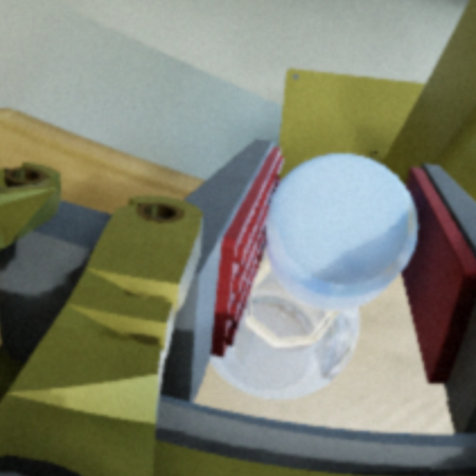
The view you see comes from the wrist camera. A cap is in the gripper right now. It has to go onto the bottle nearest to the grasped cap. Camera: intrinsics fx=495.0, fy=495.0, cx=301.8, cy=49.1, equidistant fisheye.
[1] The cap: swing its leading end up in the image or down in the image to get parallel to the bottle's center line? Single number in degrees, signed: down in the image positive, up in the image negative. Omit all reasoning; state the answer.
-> 1

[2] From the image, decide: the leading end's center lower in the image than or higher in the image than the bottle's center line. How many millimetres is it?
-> higher, 9.6 mm

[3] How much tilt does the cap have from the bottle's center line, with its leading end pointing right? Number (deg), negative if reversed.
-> 5

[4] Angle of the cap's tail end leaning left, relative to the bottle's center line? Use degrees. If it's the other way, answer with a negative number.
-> 5
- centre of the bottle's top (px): (292, 296)
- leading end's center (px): (334, 246)
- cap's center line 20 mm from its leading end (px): (342, 223)
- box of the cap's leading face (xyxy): [268, 186, 399, 311]
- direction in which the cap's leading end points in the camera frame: [-0.03, 0.60, 0.80]

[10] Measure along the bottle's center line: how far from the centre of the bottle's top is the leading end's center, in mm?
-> Can't tell exactly when looking along the axis: probably 11 to 25 mm. A side view would help.
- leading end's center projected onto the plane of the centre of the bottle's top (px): (323, 262)
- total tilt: 5°
